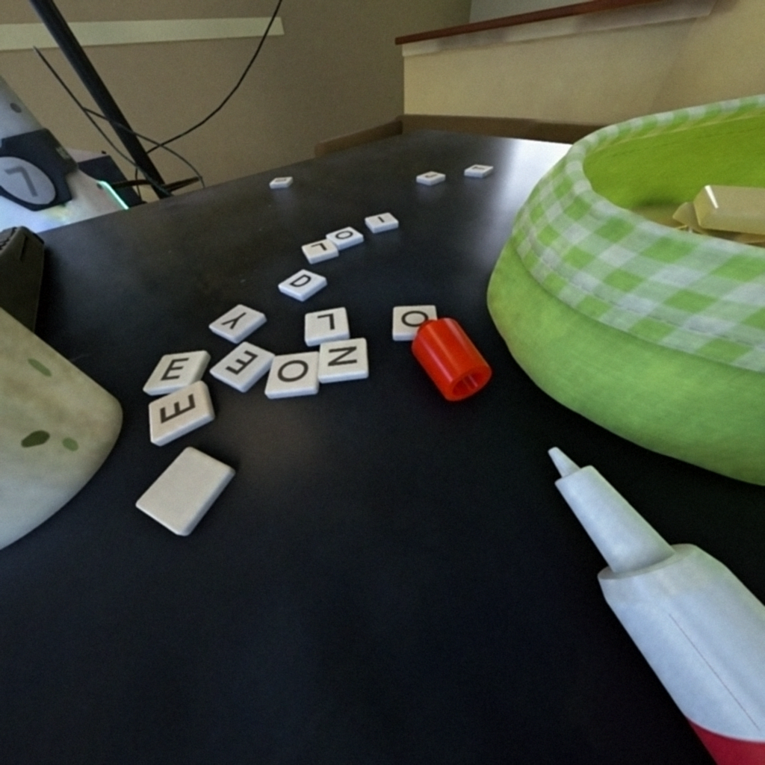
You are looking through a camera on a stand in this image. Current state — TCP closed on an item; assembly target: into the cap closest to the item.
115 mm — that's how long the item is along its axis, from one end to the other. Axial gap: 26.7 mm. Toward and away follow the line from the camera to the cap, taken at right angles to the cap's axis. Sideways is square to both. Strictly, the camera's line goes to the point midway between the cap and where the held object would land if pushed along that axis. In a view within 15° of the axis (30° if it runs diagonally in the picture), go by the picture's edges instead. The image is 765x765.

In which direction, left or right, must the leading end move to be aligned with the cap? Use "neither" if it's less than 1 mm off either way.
Left
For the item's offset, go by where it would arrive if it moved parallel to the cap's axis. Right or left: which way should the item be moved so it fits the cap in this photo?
left
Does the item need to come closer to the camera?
No.
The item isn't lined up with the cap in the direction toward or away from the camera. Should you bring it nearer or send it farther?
Farther
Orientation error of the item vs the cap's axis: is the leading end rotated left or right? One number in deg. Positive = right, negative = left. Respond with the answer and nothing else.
1
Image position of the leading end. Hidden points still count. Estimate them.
(551, 448)
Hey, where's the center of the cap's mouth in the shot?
(468, 384)
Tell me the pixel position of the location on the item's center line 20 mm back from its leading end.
(631, 547)
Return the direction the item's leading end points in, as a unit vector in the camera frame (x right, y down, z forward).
[-0.32, -0.73, 0.60]
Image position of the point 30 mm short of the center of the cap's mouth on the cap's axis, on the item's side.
(535, 477)
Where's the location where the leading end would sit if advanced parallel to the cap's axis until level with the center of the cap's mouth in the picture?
(484, 367)
